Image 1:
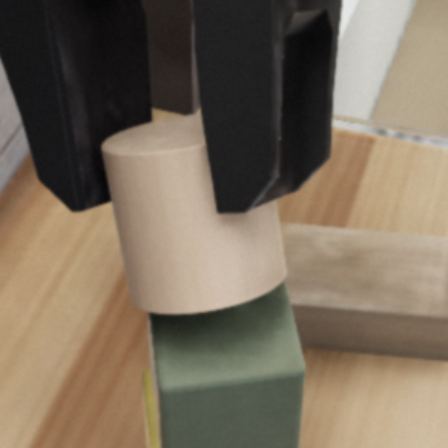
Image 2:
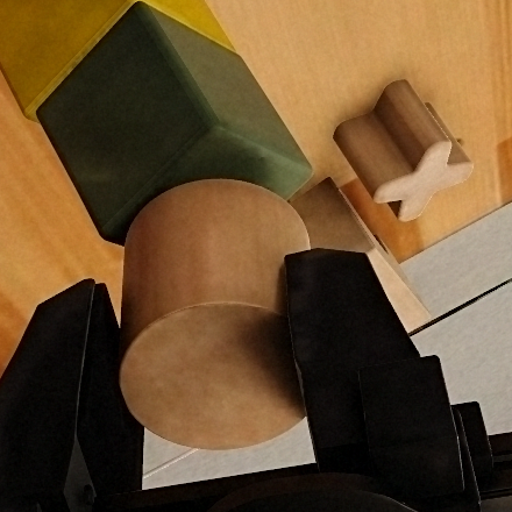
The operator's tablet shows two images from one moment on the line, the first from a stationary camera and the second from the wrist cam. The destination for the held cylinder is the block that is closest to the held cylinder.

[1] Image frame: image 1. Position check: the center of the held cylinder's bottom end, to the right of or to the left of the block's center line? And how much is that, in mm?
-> 2.6 mm left
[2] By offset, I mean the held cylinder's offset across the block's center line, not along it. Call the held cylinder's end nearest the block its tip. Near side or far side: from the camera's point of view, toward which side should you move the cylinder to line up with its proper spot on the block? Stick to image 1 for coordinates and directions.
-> Near side
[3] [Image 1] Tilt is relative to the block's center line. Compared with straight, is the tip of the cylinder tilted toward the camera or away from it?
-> The tip is tilted 27° toward the camera.
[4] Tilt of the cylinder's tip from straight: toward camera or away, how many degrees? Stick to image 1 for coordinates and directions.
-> Toward, 27°
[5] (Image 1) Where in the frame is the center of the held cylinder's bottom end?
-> (208, 283)
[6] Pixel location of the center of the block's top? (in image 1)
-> (223, 319)
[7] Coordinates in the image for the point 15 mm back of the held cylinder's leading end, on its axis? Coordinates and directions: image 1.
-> (194, 204)
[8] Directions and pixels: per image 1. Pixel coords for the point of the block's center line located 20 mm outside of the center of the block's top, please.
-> (223, 242)
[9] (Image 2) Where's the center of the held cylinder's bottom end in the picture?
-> (217, 253)
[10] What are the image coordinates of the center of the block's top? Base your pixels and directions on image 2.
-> (213, 207)
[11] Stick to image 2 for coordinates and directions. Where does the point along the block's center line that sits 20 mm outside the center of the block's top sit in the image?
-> (269, 305)
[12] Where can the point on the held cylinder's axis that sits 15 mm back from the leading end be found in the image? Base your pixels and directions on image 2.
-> (219, 317)
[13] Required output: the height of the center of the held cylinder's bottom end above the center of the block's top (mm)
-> 8.0
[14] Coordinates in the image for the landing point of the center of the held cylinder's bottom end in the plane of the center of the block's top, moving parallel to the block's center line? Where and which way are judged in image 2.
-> (195, 214)
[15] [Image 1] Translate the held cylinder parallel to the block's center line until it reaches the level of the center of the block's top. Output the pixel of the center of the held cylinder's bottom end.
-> (209, 313)
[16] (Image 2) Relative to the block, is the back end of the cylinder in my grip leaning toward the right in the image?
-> No
